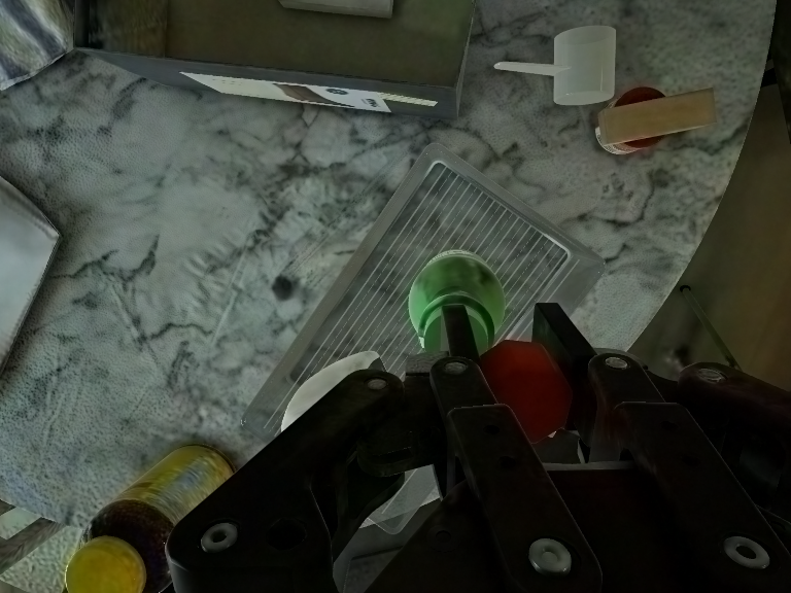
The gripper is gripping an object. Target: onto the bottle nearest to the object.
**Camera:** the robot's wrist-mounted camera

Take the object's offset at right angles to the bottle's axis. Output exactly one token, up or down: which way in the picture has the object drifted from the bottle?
down

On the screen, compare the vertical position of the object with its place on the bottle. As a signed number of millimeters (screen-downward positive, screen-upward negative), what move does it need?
-1 mm

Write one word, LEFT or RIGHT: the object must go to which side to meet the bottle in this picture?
LEFT

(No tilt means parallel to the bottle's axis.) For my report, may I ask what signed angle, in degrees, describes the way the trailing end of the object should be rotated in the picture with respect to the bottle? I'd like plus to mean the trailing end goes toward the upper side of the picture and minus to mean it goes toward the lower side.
+15.3°

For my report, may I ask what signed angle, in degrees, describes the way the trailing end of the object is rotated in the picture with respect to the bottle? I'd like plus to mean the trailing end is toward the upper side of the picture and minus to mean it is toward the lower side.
-15.3°

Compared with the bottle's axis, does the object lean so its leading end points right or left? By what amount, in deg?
6.8° left
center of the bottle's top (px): [455, 343]
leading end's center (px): [514, 378]
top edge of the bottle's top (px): [456, 311]
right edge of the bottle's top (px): [488, 344]
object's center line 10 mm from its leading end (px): [523, 399]
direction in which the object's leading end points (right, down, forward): [-0.01, -0.39, 0.92]

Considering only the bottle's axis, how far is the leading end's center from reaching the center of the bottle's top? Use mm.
Unclear when looking along the axis: probably 34 to 54 mm. A side view would settle it.
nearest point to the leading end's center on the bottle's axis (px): [455, 373]
